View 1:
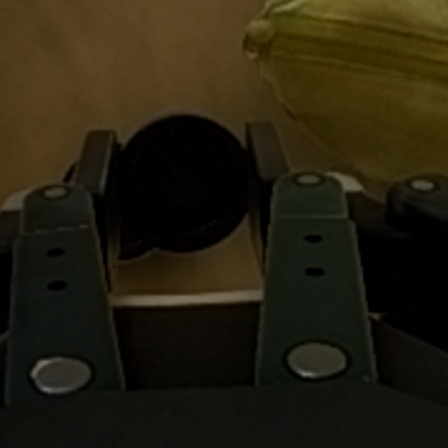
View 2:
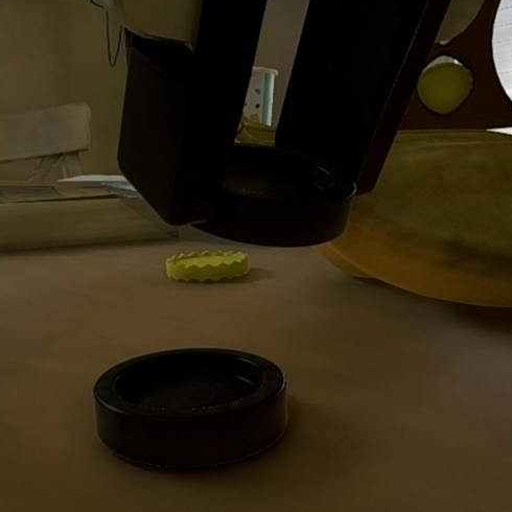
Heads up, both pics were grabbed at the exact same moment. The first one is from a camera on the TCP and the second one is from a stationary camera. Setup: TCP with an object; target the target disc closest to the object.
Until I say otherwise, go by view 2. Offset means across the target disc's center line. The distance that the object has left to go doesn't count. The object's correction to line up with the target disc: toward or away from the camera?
Toward
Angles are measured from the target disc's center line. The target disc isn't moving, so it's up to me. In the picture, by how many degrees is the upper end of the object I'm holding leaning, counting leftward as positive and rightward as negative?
-12°
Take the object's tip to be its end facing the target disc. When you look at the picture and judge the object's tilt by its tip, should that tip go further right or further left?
The tip should go further right.
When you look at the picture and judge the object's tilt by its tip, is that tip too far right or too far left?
The tip is too far left.
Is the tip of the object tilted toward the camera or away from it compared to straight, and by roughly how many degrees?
Away from the camera, 17°
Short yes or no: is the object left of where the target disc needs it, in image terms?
No
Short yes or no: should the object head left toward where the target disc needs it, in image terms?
Yes
